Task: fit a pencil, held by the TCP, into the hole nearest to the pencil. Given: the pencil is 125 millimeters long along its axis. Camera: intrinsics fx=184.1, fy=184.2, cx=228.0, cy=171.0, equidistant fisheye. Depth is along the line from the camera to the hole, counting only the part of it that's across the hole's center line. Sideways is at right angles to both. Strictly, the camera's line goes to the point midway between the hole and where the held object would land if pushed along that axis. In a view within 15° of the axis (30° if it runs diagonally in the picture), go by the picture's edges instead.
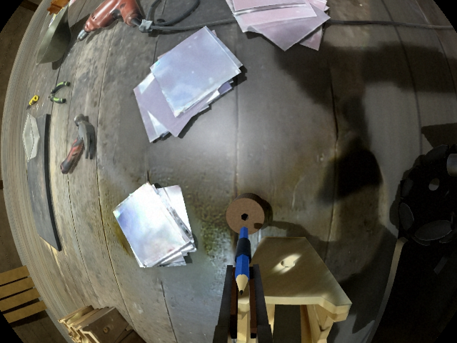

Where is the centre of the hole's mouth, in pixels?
(244, 217)
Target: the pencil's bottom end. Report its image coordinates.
(244, 230)
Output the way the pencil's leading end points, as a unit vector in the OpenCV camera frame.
[0.09, 0.05, 0.99]
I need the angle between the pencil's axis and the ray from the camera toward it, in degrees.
15
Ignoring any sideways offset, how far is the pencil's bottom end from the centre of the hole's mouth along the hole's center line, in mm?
Unclear at this size: about 30 to 55 mm. A closer look would settle it.
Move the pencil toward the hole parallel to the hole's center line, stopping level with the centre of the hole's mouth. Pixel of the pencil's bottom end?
(248, 220)
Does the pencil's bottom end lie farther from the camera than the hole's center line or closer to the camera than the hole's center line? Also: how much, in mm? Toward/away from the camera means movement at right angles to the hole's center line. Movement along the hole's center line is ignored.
2.1 mm farther
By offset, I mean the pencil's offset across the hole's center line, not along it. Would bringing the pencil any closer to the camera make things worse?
No
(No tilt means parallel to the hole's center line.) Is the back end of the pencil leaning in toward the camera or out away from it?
toward
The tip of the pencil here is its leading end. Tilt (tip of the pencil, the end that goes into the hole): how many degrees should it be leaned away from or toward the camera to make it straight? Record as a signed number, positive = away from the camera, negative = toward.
-10°
